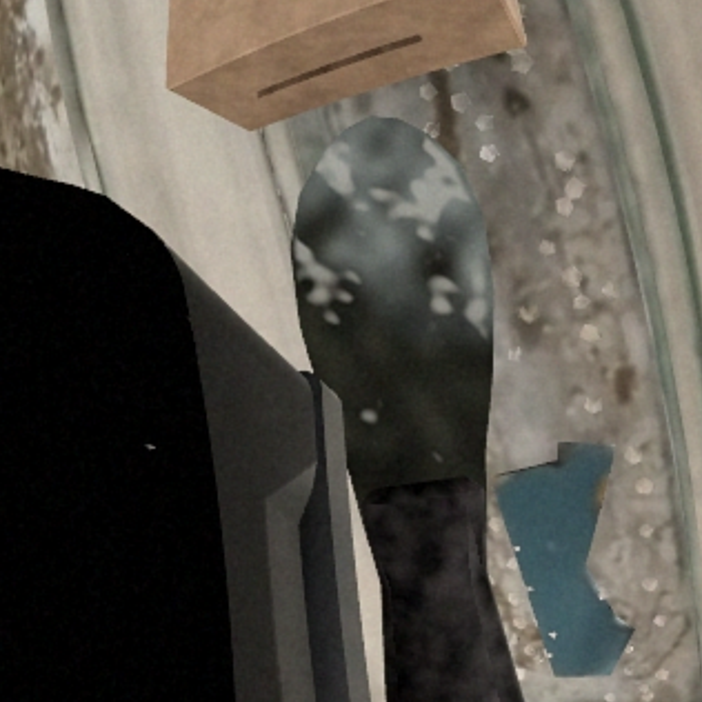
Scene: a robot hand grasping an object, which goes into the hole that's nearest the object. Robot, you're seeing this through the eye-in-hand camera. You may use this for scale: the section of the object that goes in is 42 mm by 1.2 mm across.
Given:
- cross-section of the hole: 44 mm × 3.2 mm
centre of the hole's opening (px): [331, 67]
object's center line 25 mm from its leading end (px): [383, 219]
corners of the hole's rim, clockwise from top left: [248, 94], [418, 34], [423, 40], [256, 99]
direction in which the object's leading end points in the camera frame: [-0.14, -0.98, 0.14]
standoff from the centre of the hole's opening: 12.7 mm
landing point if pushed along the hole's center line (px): [366, 68]
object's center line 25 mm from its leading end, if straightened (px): [383, 221]
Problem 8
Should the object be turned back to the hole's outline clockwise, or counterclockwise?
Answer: counterclockwise
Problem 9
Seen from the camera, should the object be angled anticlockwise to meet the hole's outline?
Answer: Yes
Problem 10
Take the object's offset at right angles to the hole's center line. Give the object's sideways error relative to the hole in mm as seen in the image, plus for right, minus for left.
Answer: +7.9 mm
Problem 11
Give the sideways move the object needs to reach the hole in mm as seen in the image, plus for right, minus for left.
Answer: -7.9 mm
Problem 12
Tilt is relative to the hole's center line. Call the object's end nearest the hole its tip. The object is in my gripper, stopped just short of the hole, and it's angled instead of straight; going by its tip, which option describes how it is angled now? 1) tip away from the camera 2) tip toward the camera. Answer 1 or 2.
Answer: 1
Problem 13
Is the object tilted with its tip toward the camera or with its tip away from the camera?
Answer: It's tilted 4° with its tip away from the camera.
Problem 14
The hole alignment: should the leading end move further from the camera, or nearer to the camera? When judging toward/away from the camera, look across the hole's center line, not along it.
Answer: nearer
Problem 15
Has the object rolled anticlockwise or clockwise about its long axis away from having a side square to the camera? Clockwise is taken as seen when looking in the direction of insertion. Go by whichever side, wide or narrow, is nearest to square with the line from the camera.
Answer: anticlockwise
